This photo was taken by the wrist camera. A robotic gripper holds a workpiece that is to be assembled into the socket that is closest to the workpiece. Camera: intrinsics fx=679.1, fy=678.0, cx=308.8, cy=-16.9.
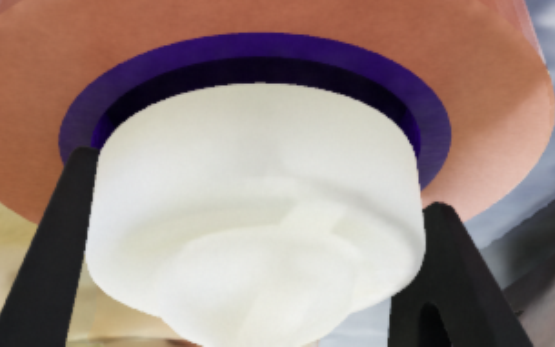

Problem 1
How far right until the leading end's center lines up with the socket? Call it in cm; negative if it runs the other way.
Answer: 0.0
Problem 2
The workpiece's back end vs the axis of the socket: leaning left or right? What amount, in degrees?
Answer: 0°
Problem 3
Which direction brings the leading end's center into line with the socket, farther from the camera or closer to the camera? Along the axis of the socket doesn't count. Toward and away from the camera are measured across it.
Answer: closer
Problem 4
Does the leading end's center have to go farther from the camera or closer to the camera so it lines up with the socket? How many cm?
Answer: 0.3 cm closer
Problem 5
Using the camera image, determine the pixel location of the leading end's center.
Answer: (257, 173)
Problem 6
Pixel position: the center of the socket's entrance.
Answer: (257, 160)
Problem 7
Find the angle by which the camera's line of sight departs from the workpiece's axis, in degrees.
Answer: 62
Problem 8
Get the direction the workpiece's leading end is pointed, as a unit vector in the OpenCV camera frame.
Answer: [-0.04, -0.73, 0.68]
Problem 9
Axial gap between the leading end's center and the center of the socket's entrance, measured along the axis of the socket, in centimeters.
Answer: 0.1 cm
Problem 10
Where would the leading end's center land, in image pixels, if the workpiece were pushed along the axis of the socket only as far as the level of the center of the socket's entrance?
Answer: (257, 168)
